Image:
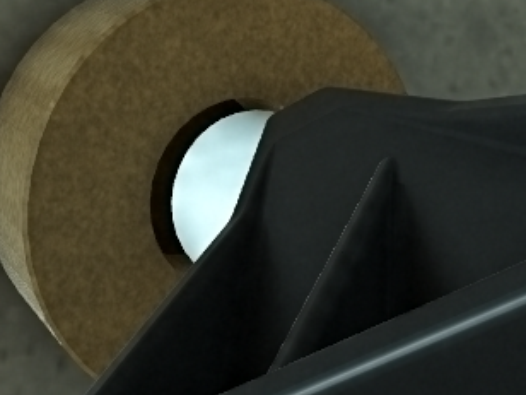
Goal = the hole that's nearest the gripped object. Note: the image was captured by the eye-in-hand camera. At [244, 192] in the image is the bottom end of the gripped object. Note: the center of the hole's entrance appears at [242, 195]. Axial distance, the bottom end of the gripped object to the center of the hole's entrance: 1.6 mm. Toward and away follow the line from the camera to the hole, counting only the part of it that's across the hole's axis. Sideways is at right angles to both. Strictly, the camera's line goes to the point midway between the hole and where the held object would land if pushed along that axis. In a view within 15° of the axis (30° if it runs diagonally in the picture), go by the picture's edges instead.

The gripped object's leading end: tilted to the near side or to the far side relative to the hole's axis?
near side
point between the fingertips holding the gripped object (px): [355, 166]
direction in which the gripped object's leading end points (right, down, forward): [-0.51, -0.02, 0.86]
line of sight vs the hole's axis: 27°
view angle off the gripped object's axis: 32°
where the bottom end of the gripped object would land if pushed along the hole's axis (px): [240, 191]
